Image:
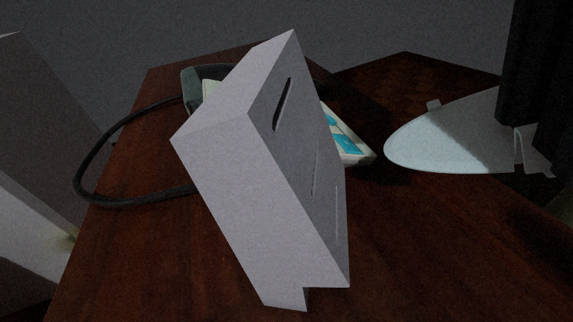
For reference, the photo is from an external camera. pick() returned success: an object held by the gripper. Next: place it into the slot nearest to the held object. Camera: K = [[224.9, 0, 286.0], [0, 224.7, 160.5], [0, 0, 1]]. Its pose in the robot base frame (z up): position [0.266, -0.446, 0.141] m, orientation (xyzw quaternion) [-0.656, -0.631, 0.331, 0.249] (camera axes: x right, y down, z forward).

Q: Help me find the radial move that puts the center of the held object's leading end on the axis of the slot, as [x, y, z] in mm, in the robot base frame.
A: [3.9, -1.2, 2.0]
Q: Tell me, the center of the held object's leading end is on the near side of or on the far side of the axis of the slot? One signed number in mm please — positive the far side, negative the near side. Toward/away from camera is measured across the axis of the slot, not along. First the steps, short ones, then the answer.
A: Leading end at (383, 149), slot at (315, 166)
Gap along the axis ≈ 22.8 mm
Pushed straight in, it lands at (317, 163)
Its miss has a component of 3.2 px to the far side
Scale that way ≈ 0.72 px/mm
Offset = 3.2 / 0.72 = 4.4 mm
So: 4.4
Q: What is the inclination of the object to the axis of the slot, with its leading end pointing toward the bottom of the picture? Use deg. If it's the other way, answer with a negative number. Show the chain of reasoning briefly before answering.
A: Leading end at (383, 149)
20 mm back along its center line: (457, 132)
If it were straight, that would be at (455, 135)
The difference has a component of 2.0 px toward the top of the picture
At about 3.43 px/mm, that's 2.0 / 3.43 = 0.6 mm
Its tail end leans asin(0.6 / 20) = 2° that way, so its leading end points toward the bottom of the picture
So: 2
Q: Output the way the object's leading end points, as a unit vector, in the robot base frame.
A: [-0.24, -0.87, -0.42]
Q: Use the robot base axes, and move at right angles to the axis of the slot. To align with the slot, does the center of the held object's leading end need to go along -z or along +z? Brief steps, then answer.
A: Move toward the bottom of the picture ≈ 1.0 mm, along [0.68, 0.12, -0.72]
Move to the far side ≈ -4.4 mm, along [-0.72, 0.30, -0.63]
z: 1.0 × -0.72 + -4.4 × -0.63 = 2.1 mm
So: +z
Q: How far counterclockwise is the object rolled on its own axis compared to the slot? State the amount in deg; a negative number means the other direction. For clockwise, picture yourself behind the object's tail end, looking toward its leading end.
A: -6
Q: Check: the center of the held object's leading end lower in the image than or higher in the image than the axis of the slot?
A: higher
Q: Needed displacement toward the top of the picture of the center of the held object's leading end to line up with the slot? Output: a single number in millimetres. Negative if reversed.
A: -1.0
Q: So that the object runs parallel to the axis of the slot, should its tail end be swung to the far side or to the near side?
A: far side
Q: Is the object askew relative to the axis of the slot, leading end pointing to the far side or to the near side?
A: far side
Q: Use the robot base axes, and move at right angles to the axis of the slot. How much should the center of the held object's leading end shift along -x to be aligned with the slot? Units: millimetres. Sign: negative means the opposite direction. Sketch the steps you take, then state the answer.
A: Move toward the bottom of the picture ≈ 1.0 mm, along [0.68, 0.12, -0.72]
Move to the far side ≈ -4.4 mm, along [-0.72, 0.30, -0.63]
x: 1.0 × 0.68 + -4.4 × -0.72 = 3.8 mm
So: -3.8
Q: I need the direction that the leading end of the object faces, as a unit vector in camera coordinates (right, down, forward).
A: [-0.81, 0.22, 0.54]
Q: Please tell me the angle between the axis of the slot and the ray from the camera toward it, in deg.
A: 75°
